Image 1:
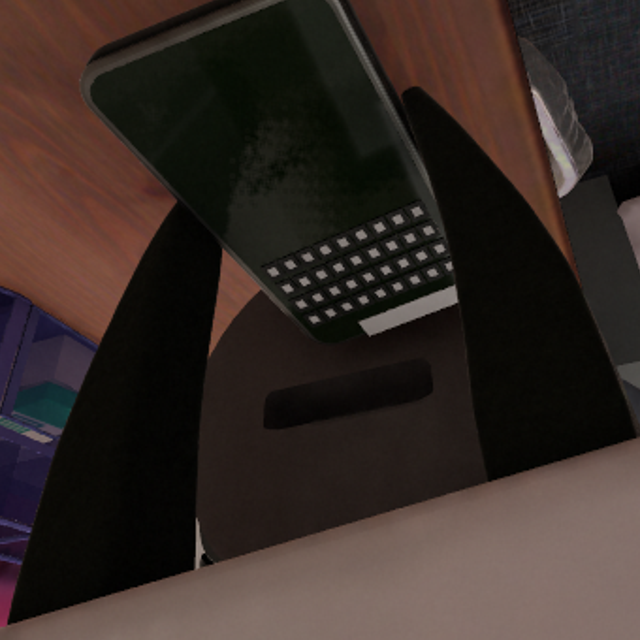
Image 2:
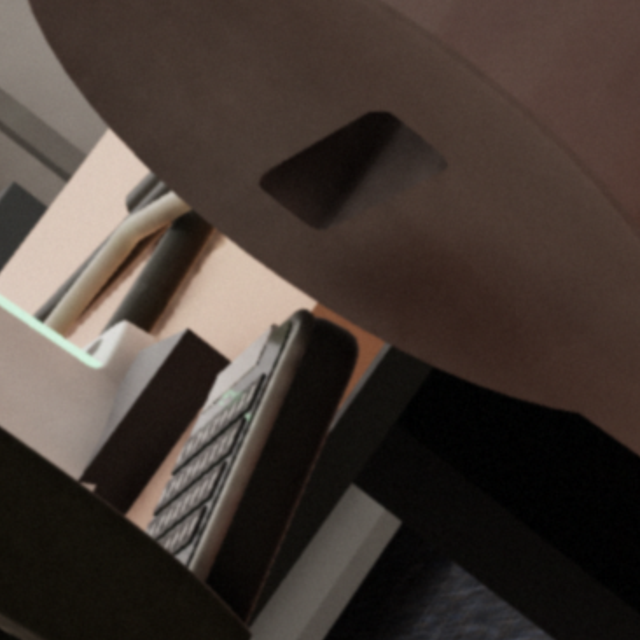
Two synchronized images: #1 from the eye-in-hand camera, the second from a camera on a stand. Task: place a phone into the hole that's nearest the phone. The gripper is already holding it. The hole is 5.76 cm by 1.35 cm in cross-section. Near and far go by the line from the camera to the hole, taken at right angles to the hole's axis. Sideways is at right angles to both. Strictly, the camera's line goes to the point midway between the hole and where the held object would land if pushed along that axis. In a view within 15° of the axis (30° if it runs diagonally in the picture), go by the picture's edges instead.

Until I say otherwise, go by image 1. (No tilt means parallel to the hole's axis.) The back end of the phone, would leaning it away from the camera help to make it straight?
No
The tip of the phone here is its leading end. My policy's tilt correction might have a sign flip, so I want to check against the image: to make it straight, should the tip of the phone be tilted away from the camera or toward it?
The tip should be tilted away from the camera.
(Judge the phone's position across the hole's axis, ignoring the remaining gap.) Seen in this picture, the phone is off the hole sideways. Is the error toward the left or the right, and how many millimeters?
Toward the right, 30.6 mm
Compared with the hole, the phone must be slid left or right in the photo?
Left
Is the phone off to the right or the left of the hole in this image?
The right
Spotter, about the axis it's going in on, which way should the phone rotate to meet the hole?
Clockwise
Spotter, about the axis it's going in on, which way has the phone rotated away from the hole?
Counterclockwise
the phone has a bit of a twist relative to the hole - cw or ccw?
ccw
